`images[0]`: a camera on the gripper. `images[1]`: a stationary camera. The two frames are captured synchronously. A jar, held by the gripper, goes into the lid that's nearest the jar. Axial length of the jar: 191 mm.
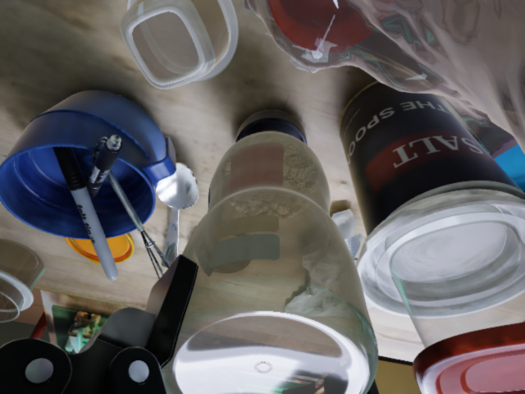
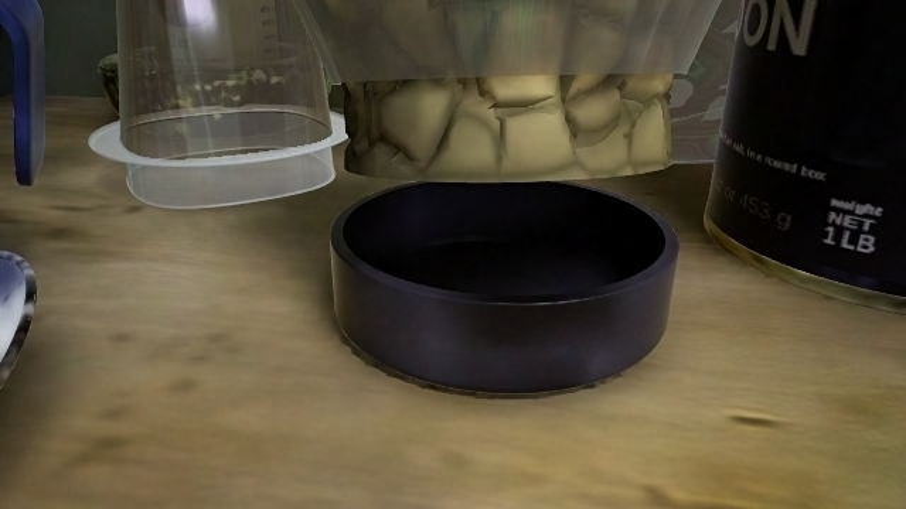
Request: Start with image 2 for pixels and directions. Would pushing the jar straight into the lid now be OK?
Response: Not yet. Swing the jar's tail end 2.4 degrees right and 10.3 degrees toward the camera, pivoting on its leading end. Shift the jar 3 mm away from the camera. Then slide it straight in.
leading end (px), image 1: (270, 162)
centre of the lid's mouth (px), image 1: (271, 151)
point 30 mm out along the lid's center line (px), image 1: (270, 171)
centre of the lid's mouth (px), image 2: (501, 224)
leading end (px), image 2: (506, 163)
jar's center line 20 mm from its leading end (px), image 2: (506, 46)
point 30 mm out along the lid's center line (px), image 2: (508, 61)
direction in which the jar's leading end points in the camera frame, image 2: [0.02, 0.97, 0.23]
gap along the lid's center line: 13 mm
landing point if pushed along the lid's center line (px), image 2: (503, 230)
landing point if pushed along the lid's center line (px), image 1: (270, 154)
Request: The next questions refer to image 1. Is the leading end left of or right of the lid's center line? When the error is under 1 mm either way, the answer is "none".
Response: none
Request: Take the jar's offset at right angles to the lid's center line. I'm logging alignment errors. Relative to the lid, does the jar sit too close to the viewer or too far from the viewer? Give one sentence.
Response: It sits too far from the viewer.
